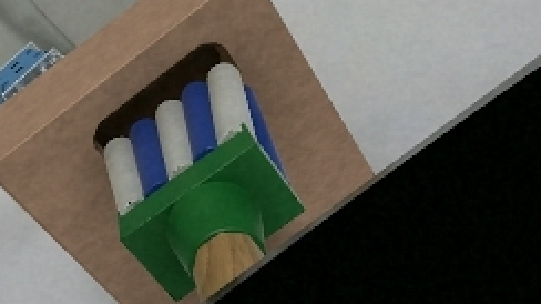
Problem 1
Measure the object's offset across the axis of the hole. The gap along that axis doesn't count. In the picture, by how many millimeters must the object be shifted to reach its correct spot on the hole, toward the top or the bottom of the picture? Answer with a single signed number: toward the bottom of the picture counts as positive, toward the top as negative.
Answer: -2.5 mm
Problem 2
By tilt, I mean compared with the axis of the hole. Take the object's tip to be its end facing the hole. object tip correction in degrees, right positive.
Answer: -12
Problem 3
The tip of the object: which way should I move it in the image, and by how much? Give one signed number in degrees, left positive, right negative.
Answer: 12°
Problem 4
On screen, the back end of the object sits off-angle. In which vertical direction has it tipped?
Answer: Up
